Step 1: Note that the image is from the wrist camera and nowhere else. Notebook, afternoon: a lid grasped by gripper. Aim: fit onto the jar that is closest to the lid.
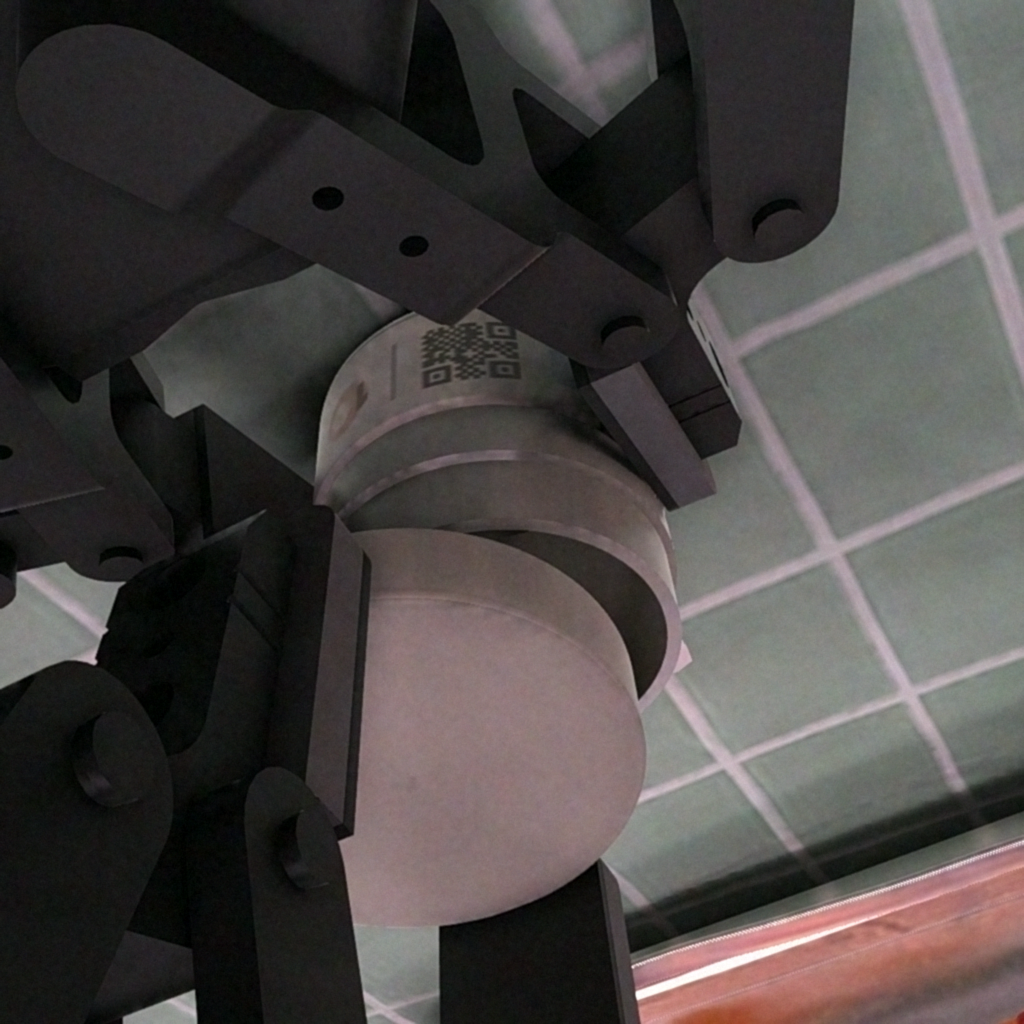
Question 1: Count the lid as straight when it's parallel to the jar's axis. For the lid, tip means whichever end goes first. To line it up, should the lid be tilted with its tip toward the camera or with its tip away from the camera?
Tilt it 7° with its tip toward the camera.

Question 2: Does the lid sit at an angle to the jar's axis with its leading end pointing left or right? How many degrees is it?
0 deg

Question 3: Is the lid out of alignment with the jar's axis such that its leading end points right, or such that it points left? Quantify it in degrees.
0 deg

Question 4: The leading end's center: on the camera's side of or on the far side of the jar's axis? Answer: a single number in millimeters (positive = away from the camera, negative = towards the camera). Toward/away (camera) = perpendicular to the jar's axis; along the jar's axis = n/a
-0.9

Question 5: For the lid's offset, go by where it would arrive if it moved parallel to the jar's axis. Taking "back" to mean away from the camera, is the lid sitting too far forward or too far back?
too far forward
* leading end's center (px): (408, 708)
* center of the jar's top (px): (497, 654)
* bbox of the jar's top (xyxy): [309, 518, 682, 766]
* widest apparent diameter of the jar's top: 373 px
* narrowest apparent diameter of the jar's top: 246 px
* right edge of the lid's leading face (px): (633, 699)
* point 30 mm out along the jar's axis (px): (514, 871)
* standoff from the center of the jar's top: 8.5 mm
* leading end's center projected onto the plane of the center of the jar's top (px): (408, 653)
